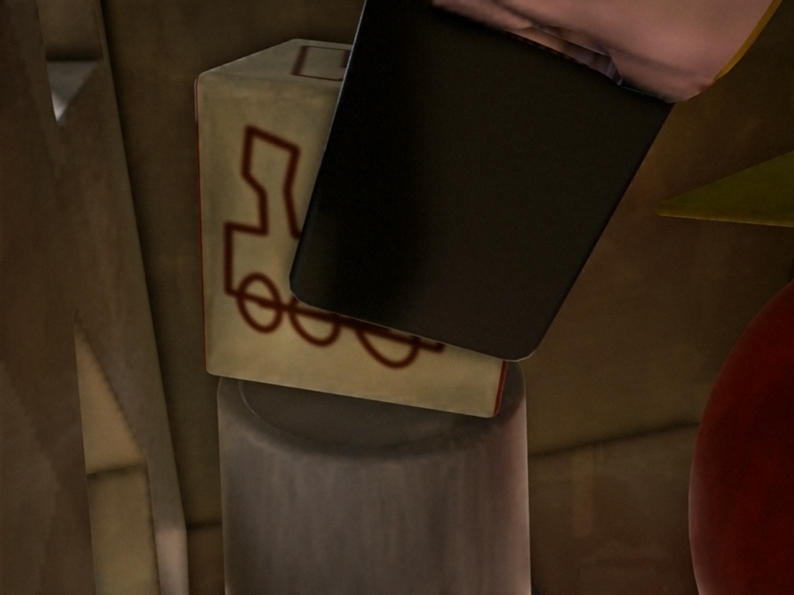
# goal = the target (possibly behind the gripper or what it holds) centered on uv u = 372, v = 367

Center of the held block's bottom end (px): (373, 331)
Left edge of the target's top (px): (218, 371)
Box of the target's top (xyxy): [217, 304, 525, 459]
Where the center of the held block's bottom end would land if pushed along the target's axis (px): (374, 373)
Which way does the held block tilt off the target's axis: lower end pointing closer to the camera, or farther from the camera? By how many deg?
Farther, 2.2°
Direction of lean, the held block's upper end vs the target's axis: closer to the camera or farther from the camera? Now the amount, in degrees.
Closer, 2.2°
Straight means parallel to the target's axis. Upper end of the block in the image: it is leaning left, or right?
right
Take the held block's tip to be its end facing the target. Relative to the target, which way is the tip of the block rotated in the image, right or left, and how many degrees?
Left, 5.6 degrees
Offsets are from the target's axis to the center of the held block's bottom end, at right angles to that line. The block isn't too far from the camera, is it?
No, it isn't.
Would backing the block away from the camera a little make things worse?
No
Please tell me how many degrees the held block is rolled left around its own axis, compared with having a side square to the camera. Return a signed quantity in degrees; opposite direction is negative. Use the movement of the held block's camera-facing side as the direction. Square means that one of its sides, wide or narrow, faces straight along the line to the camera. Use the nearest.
7.6
